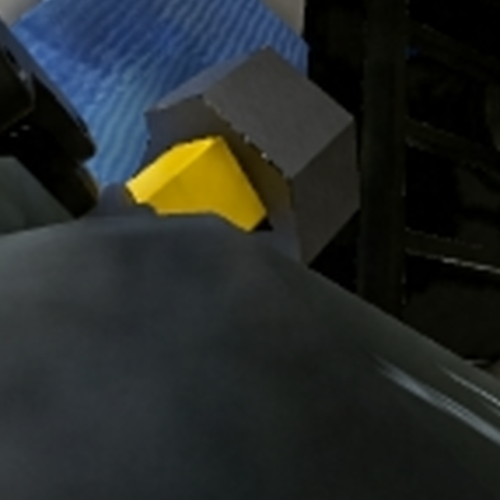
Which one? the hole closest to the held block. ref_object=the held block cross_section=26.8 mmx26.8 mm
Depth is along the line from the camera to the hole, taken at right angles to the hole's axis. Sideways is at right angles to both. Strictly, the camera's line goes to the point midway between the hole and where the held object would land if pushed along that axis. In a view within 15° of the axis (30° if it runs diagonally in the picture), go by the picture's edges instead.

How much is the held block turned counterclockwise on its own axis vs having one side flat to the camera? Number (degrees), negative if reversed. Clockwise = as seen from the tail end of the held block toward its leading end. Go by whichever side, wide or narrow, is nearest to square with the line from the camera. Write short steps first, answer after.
Across its leading end, its midline runs from x=197, y=140 to x=242, y=215
Square to the camera, that would run from x=191, y=143 to x=248, y=212
So it's rolled about 17° clockwise
=> -17
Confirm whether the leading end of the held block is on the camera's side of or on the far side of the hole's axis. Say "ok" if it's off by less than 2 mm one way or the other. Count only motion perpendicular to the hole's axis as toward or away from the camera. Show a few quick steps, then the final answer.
Leading end at x=219, y=177, hole at x=216, y=187
Gap along the axis ≈ 0.1 mm
Pushed straight in, it lands at x=220, y=177
Its miss has a component of 8.8 px towards the camera
Scale that way ≈ 1.62 px/mm
Offset = 8.8 / 1.62 = 5.4 mm
=> camera's side
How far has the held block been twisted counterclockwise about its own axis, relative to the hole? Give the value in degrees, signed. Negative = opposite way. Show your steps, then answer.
Across its leading end, its midline runs from x=197, y=140 to x=242, y=215
Matched to the hole, that would run from x=197, y=139 to x=241, y=215
So it's rolled about 1° counterclockwise
=> 1
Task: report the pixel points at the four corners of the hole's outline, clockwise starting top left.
x=165, y=148, x=220, y=136, x=275, y=231, x=213, y=231
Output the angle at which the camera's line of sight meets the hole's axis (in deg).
61
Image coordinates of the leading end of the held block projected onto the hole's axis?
x=216, y=187
